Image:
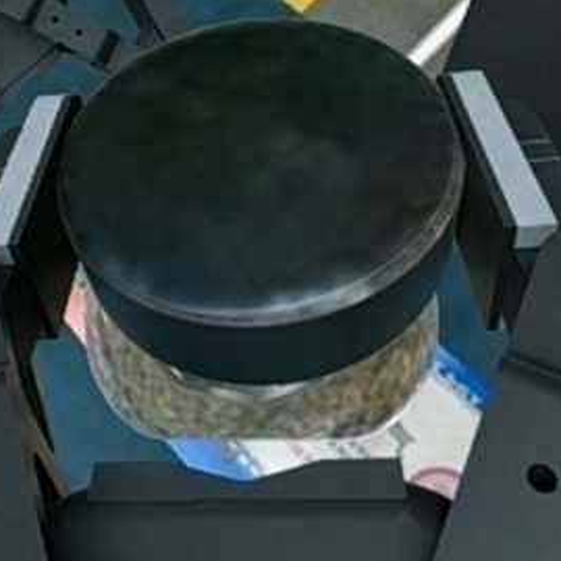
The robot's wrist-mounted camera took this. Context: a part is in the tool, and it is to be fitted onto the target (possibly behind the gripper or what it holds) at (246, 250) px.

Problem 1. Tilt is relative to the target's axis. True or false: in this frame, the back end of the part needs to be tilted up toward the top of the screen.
False
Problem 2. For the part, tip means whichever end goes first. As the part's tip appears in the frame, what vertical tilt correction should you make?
Tip tilted up
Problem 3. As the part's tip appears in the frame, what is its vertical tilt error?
Tip tilted down
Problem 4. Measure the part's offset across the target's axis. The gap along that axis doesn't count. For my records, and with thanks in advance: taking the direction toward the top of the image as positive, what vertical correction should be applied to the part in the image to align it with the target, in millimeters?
-1.3 mm
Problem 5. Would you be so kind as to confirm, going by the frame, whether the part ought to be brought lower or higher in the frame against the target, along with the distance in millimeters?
Lower, 1.3 mm
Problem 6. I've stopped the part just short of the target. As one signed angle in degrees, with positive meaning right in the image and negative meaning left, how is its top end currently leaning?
-3°
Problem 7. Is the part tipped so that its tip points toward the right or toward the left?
Its tip points toward the right.
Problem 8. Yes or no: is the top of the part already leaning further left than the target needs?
yes
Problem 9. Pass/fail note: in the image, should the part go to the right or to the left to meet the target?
To the left
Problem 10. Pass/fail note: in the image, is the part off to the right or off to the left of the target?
Off to the right
